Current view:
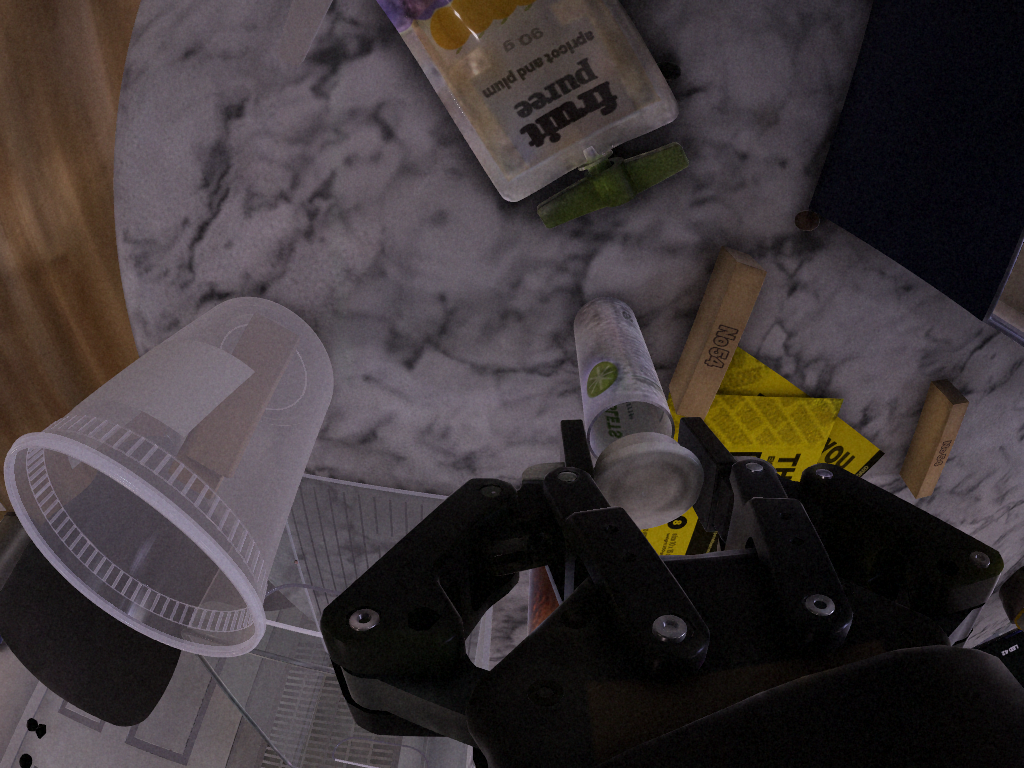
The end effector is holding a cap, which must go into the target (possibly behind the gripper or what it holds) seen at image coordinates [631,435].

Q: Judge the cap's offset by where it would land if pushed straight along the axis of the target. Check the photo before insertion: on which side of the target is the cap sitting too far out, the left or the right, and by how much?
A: The right, 1 mm

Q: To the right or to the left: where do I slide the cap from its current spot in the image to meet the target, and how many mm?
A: To the left, 1 mm

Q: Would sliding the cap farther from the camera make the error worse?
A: No

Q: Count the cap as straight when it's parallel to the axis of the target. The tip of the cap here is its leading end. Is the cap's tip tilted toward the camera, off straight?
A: Yes.
